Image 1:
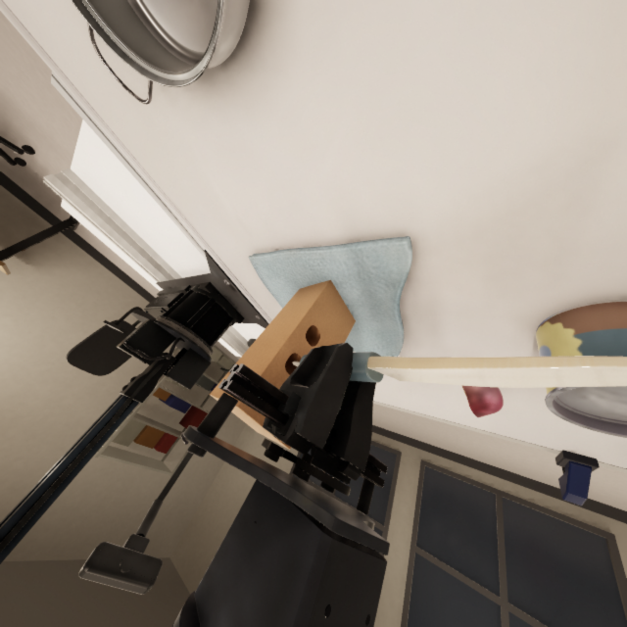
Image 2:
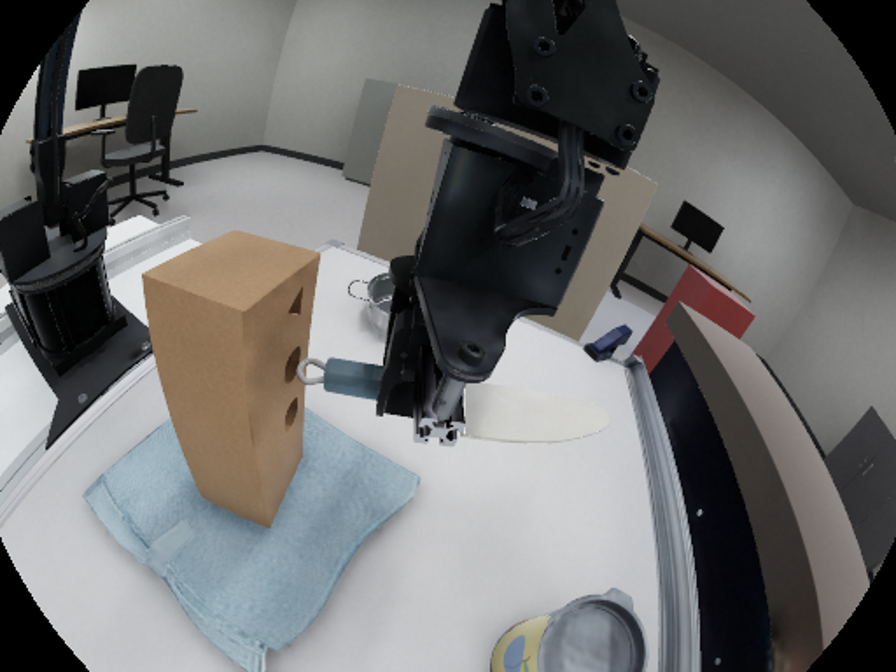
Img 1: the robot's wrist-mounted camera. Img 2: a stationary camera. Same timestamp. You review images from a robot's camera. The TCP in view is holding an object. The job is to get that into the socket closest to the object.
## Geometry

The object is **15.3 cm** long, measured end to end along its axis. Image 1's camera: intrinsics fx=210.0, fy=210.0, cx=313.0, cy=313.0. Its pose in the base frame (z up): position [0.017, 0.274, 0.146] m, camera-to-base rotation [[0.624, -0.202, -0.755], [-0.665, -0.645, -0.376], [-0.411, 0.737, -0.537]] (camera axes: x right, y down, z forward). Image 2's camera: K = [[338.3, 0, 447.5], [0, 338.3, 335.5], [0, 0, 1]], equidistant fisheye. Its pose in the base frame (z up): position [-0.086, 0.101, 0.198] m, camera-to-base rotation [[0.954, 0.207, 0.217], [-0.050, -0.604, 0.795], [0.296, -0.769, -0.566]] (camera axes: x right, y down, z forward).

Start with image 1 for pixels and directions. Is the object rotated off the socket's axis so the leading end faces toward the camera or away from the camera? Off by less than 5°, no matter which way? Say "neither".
Away

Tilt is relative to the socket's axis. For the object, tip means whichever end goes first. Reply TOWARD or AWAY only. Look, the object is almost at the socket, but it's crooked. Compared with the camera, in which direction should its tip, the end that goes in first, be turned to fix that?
TOWARD

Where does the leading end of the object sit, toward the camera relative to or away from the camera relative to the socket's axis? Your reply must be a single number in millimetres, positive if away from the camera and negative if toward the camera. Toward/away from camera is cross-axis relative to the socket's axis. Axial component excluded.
+0.1

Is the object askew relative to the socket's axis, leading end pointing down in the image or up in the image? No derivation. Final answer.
Down

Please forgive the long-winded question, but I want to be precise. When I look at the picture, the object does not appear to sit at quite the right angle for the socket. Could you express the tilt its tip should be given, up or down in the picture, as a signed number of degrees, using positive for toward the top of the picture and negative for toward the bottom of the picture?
+3°
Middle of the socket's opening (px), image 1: (294, 364)
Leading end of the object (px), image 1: (296, 365)
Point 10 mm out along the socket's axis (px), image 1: (303, 365)
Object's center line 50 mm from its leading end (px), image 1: (345, 365)
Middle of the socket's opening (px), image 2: (292, 366)
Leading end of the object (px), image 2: (296, 368)
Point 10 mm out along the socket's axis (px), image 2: (314, 373)
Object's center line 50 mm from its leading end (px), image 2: (413, 389)
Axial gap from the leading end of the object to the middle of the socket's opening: 2.1 mm
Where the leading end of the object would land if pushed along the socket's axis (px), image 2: (292, 366)
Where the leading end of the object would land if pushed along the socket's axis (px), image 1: (294, 364)

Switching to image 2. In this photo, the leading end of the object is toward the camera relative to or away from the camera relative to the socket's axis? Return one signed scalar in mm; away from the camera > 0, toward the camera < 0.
0.0
